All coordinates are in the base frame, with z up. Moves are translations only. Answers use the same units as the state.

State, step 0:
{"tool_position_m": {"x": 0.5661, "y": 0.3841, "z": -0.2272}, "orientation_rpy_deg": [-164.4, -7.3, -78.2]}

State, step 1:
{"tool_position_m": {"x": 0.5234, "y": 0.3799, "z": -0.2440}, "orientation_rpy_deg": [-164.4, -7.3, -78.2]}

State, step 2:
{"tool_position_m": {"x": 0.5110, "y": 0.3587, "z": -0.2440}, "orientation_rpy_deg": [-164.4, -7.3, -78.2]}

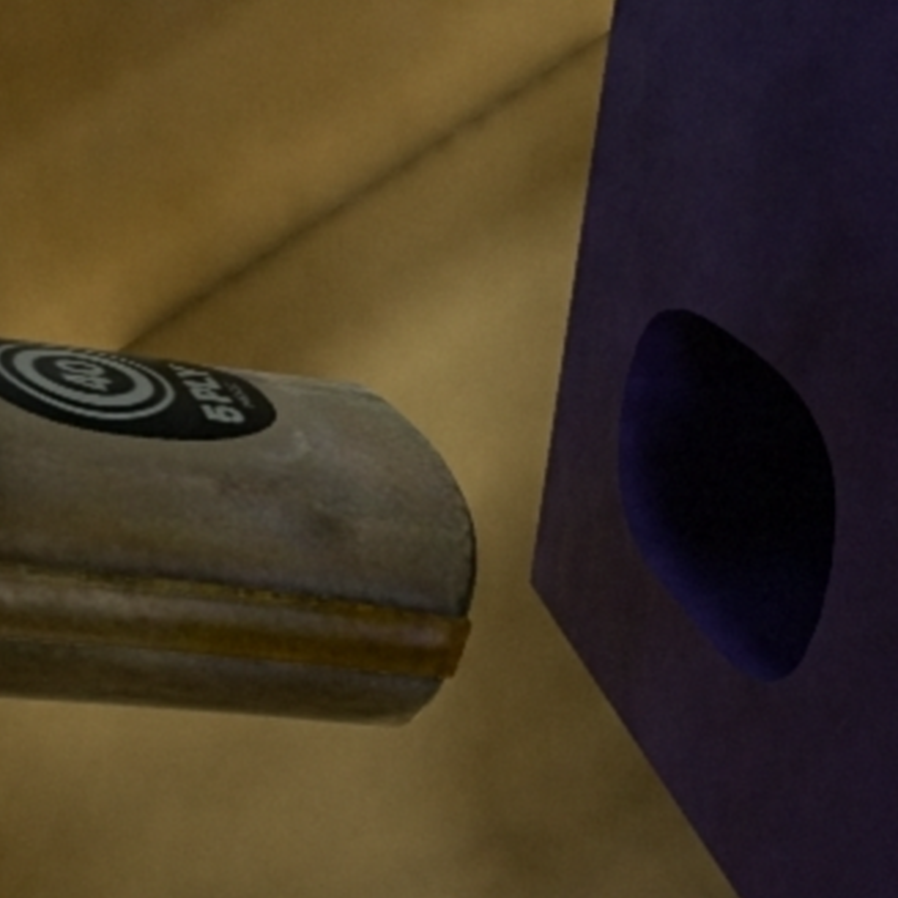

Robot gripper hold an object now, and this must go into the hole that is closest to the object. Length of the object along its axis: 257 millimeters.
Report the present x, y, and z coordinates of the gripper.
{"x": 0.5110, "y": 0.3587, "z": -0.2440}

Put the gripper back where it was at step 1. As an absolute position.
{"x": 0.5234, "y": 0.3799, "z": -0.2440}
